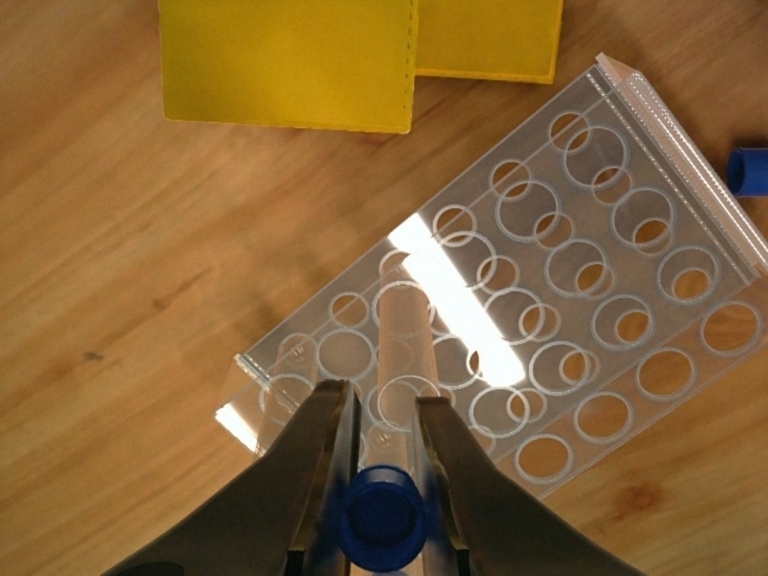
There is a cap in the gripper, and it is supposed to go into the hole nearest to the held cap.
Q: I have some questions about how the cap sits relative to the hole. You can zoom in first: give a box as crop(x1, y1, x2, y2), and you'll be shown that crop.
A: crop(220, 246, 550, 576)
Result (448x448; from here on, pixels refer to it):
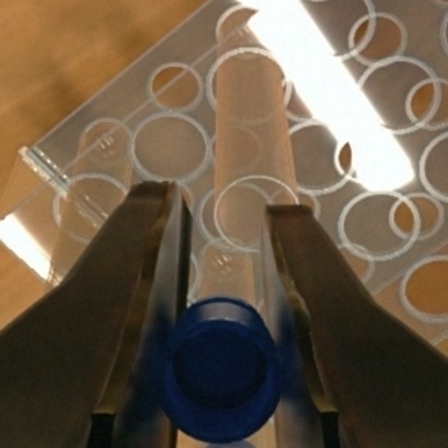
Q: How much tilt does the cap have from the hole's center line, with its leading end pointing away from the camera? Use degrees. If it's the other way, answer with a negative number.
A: 21
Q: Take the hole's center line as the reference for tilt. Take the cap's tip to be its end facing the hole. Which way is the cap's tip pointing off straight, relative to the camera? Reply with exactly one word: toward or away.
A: away
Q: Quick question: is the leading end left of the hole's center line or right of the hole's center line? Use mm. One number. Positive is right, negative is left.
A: -4.8
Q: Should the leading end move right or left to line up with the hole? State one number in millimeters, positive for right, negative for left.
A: 4.8
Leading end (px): [221, 337]
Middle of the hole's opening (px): [257, 213]
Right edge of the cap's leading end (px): [268, 337]
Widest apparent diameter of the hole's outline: 81 px
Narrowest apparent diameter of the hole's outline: 70 px
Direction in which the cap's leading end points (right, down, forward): [0.01, -0.03, 1.00]
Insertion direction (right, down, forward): [0.01, -0.38, 0.93]
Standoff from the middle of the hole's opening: 28.3 mm
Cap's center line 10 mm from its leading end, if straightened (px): [220, 393]
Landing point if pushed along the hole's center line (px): [222, 215]
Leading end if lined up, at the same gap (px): [262, 336]
